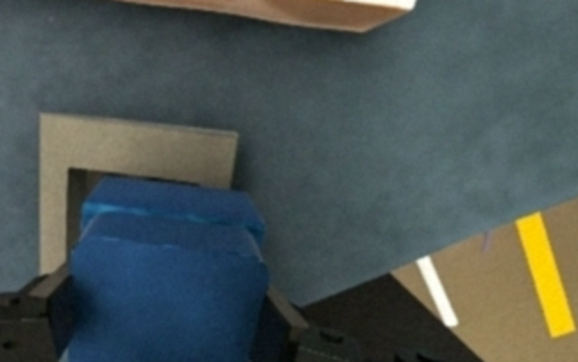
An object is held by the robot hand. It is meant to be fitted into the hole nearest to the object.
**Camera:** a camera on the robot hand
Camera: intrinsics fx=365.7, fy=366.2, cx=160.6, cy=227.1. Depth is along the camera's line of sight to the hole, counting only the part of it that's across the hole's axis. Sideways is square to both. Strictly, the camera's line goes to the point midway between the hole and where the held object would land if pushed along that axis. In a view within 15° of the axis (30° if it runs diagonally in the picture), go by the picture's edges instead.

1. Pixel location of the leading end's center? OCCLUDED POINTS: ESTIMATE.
(167, 250)

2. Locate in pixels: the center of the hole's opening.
(127, 239)

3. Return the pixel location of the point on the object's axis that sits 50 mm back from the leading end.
(163, 313)

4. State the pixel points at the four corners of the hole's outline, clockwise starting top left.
(67, 166), (200, 183), (184, 307), (64, 287)

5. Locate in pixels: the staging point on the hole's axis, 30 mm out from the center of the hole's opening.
(110, 262)

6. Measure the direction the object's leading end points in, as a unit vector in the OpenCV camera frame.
[0.04, -0.37, 0.93]

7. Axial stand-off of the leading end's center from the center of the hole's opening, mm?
9.1 mm

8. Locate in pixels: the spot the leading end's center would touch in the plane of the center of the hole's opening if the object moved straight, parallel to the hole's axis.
(169, 243)

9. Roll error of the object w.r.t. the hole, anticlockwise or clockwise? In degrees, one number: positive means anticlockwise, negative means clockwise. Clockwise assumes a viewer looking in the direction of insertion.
-1

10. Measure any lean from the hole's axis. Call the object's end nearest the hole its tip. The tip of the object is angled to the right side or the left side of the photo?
It is angled to the left side.

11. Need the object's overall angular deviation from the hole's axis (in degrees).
8°
